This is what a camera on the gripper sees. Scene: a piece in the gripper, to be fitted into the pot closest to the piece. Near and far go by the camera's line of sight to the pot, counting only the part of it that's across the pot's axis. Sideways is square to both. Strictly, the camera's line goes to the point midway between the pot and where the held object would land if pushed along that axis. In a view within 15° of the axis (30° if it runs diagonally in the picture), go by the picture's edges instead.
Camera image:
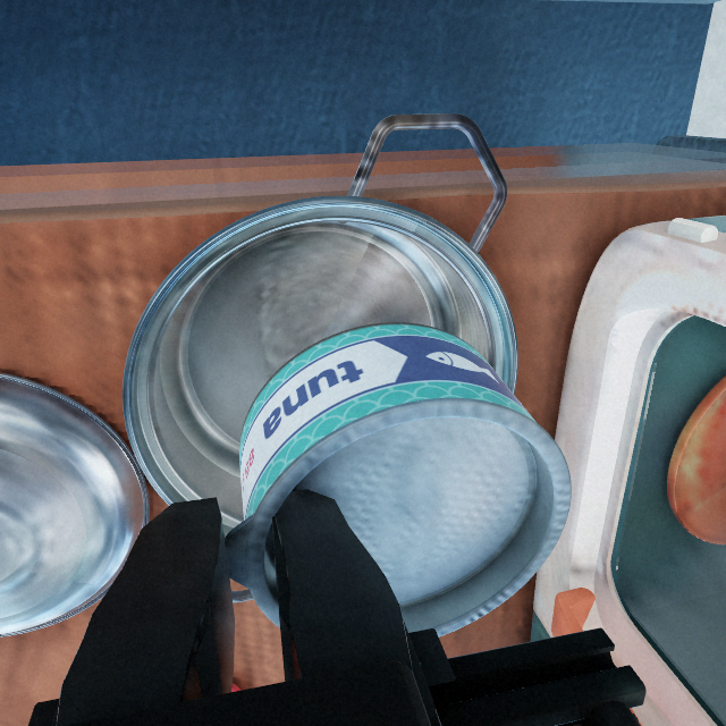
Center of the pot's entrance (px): [336, 401]
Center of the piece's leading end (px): [376, 442]
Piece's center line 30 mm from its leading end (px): [413, 535]
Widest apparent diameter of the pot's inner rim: 390 px
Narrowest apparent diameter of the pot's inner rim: 337 px
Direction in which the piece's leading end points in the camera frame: [-0.23, -0.49, 0.84]
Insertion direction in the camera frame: [-0.24, -0.41, 0.88]
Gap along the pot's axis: 13 mm
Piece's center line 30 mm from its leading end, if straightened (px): [416, 523]
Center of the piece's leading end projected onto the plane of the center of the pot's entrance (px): [362, 415]

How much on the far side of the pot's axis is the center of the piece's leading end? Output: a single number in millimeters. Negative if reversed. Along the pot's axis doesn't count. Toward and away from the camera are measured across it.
7

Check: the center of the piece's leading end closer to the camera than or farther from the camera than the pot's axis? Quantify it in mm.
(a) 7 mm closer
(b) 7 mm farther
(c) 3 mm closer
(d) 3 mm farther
b

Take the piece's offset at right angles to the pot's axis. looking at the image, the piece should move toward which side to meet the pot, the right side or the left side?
the left side

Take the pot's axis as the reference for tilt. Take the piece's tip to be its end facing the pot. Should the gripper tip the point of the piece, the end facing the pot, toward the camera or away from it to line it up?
Away from it

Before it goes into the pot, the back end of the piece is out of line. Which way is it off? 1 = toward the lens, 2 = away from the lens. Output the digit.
2

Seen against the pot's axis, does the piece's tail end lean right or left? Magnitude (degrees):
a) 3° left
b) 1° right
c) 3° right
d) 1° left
a
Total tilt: 6°
